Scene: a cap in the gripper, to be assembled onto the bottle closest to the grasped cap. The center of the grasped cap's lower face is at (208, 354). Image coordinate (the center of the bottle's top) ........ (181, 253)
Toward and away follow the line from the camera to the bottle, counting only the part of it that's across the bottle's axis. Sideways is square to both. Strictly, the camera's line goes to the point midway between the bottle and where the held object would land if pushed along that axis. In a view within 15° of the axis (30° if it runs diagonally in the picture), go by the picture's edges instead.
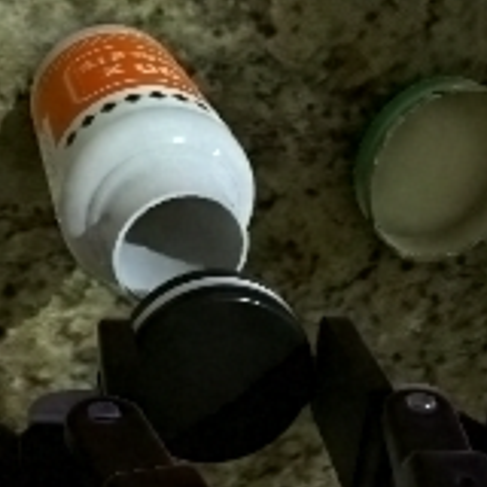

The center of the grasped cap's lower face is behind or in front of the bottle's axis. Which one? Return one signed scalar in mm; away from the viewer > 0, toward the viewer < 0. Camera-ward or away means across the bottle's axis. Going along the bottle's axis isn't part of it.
14.0
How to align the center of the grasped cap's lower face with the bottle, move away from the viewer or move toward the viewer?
toward
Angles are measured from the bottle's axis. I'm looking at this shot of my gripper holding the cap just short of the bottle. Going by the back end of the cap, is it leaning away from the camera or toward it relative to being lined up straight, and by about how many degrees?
Toward the camera, 14°
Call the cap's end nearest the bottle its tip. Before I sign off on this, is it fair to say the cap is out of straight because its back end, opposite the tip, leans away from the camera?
No
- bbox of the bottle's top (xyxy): [113, 190, 248, 310]
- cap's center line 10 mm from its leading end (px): (217, 375)
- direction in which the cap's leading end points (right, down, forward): [-0.06, -0.29, 0.96]
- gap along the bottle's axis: 19.4 mm
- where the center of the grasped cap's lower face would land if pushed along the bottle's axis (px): (186, 304)
